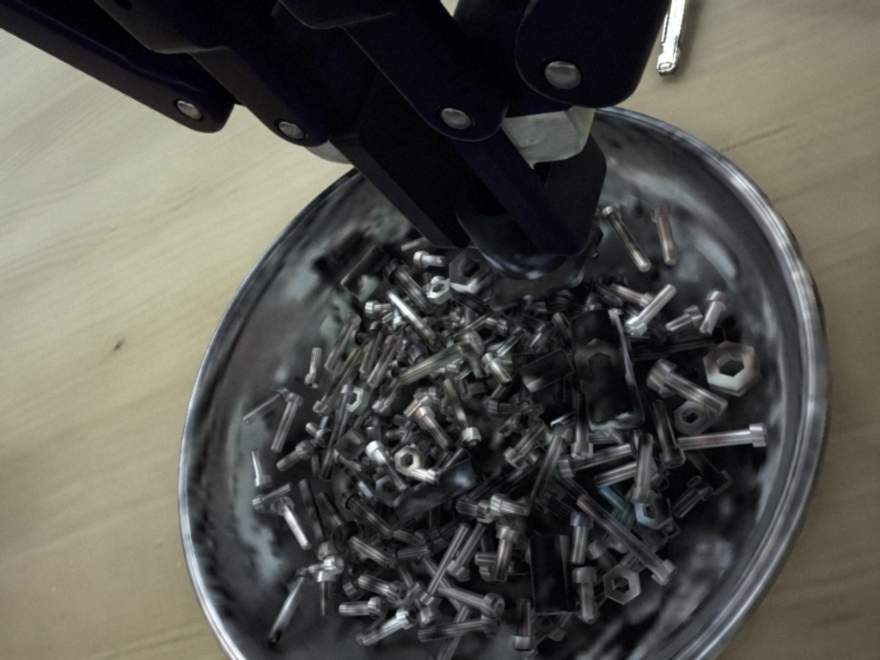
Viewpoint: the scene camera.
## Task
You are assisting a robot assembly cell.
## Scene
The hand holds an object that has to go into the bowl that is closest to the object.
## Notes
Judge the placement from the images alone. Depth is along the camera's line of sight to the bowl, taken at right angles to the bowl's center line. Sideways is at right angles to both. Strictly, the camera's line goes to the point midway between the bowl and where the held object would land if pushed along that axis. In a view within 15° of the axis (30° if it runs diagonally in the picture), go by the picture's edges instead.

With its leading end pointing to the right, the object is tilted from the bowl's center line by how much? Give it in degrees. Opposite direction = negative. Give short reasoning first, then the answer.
Leading end at (532, 238)
10 mm back along its center line: (514, 208)
If it were straight, that would be at (513, 211)
The difference has a component of 2.7 px to the right
At about 5.22 px/mm, that's 2.7 / 5.22 = 0.5 mm
Its tail end leans asin(0.5 / 10) = 3° that way, so its leading end points to the left
Answer: -3
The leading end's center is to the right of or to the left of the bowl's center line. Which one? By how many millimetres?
34.0 mm right
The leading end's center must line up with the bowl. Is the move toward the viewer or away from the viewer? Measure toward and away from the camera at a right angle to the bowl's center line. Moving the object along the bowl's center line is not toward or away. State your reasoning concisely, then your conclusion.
Leading end at (532, 238), bowl at (436, 376)
Gap along the axis ≈ 5.9 mm
Pushed straight in, it lands at (542, 252)
Its miss has a component of 16.8 px away from the viewer
Scale that way ≈ 3.83 px/mm
Offset = 16.8 / 3.83 = 4.4 mm
Answer: toward
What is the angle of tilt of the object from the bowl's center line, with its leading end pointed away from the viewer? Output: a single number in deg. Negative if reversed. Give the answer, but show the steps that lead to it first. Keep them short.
If it were straight, the object would be seen about 39° from end-on
It's seen about 42° from end-on
Its tail end leans 42 - 39 = 3° away from the viewer, so its leading end points toward the viewer
Answer: -3
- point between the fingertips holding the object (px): (518, 210)
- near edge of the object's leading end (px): (563, 264)
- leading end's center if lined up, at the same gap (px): (423, 365)
